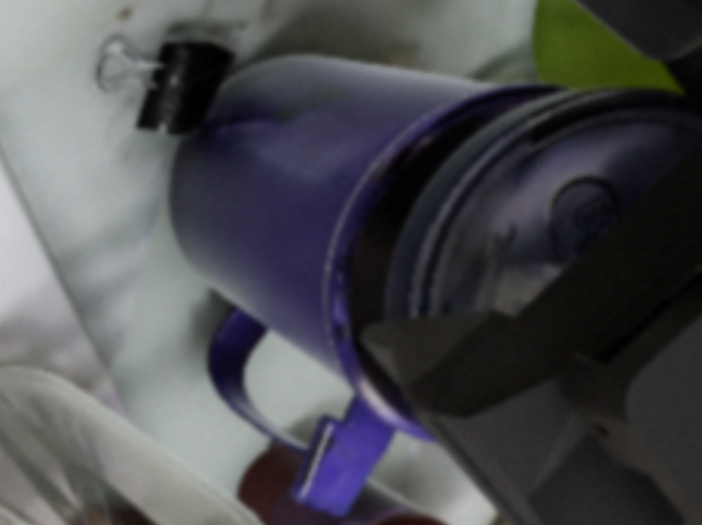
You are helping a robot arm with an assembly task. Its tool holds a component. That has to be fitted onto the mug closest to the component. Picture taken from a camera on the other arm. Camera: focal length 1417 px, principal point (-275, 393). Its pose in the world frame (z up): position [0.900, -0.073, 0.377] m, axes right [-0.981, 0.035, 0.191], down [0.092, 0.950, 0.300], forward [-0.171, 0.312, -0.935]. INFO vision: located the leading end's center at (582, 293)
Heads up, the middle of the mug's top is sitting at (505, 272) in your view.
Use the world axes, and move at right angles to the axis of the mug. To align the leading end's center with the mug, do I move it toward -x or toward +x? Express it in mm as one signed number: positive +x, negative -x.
-0.3
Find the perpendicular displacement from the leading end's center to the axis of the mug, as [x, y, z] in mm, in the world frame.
[-0.3, 0.7, 0.0]
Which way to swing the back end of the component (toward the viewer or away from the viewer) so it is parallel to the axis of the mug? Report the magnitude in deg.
Away, 7°
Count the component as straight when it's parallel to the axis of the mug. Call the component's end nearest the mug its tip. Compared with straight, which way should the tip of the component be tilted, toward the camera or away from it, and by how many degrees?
Toward the camera, 7°
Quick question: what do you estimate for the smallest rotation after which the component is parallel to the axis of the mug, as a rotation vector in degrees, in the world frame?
[-6, -5, 0]
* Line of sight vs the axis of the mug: 42°
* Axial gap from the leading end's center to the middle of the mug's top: 23.9 mm
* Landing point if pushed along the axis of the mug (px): (504, 269)
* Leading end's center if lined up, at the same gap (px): (582, 296)
